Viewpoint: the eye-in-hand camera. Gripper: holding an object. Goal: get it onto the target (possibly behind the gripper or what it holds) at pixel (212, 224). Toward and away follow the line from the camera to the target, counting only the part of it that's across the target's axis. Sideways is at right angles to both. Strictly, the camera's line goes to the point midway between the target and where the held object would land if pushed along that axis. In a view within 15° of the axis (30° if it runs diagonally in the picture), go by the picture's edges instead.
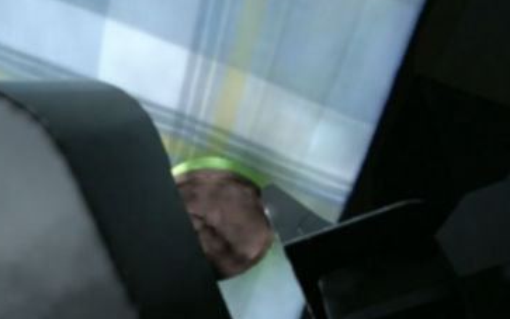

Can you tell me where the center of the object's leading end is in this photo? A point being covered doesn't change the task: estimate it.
(207, 222)
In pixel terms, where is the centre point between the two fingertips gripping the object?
(200, 226)
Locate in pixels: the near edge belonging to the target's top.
(235, 170)
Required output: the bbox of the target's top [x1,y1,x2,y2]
[150, 164, 276, 277]
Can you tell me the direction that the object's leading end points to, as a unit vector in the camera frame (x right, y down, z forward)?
[-0.01, -0.53, 0.85]
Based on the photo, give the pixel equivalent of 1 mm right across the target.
3.0
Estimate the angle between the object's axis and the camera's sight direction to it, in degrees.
31
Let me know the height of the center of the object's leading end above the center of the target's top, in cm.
0.62
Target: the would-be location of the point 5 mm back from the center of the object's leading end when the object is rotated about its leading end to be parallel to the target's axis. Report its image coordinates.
(203, 230)
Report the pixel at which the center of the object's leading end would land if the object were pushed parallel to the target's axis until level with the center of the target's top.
(211, 213)
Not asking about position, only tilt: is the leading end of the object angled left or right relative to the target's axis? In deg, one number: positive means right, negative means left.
-11
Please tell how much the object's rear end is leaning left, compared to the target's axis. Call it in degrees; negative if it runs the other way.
-11
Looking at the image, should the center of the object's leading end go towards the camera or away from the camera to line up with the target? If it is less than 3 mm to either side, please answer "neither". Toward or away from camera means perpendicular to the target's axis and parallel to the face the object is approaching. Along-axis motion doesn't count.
Away
